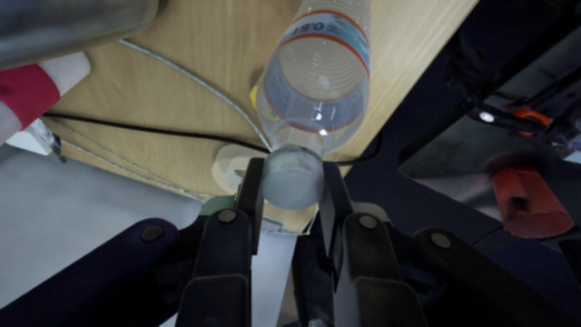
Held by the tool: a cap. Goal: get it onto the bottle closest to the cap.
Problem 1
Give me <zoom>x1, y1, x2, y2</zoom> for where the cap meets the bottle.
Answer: <zoom>260, 130, 360, 230</zoom>
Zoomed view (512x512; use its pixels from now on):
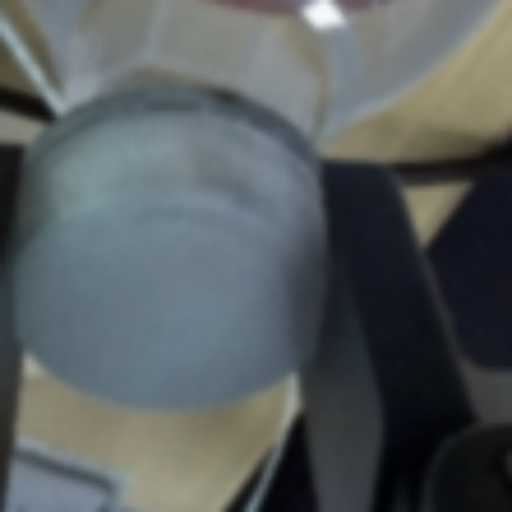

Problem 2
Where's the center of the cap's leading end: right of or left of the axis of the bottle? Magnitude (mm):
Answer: Right, 0.7 mm

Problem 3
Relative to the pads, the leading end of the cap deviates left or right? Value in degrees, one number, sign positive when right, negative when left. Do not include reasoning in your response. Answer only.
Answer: 0

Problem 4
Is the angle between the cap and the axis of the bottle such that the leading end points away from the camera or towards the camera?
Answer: Away

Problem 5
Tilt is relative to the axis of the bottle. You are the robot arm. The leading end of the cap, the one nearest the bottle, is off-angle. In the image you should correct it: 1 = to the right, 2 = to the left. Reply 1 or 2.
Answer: 1

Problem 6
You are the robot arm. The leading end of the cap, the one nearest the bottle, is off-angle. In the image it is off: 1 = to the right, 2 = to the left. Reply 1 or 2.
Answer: 2

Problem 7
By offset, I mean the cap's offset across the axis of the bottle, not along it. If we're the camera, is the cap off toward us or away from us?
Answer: away from us

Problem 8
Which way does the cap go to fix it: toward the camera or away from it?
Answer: Toward the camera, 3.3 mm.
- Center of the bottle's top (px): [178, 150]
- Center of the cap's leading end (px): [170, 210]
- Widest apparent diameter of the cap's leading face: 321 px
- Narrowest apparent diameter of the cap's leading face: 235 px
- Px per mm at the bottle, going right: 11.1
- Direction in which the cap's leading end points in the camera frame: [0.00, -0.67, 0.74]
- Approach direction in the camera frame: [0.22, -0.74, 0.64]
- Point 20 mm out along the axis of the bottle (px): [127, 334]
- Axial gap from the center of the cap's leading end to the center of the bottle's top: 4.2 mm
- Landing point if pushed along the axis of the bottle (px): [179, 175]
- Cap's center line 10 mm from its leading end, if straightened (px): [145, 300]
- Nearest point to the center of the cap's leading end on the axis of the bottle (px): [168, 185]
